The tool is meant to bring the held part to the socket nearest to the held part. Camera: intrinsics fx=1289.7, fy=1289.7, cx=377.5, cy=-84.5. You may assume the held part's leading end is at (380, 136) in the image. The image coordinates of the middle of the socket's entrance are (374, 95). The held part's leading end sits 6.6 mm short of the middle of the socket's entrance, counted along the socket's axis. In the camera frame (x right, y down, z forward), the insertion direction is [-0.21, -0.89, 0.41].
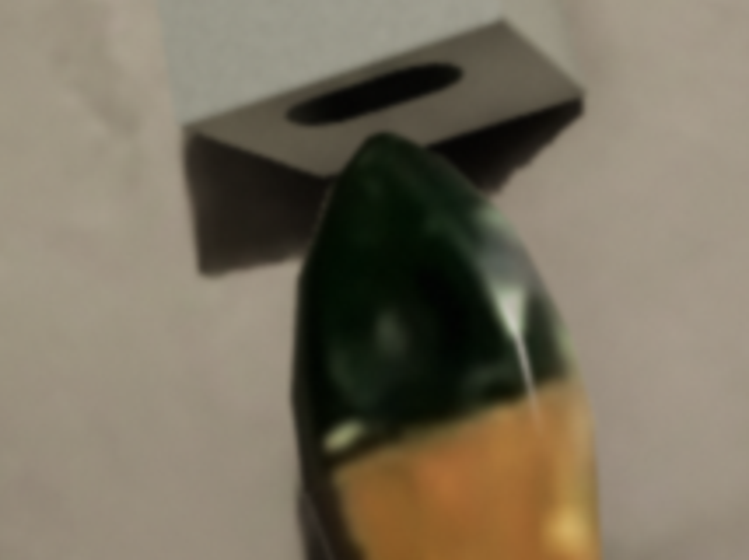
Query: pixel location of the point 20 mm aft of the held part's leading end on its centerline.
(411, 286)

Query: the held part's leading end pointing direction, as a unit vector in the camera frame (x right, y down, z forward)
[-0.20, -0.89, 0.42]

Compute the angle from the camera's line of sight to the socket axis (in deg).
73.6 degrees

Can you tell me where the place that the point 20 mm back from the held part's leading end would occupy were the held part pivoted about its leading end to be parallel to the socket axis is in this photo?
(413, 286)

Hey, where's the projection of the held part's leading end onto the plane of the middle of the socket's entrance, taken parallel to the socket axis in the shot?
(370, 91)

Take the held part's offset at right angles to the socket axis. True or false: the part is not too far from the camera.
True

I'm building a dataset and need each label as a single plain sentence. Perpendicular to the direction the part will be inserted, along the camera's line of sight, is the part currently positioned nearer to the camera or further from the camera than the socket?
It is positioned nearer to the camera.

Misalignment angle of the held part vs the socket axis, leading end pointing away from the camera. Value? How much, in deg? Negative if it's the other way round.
0.7

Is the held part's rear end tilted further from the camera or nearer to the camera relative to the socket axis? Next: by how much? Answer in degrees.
nearer, 0.7 degrees
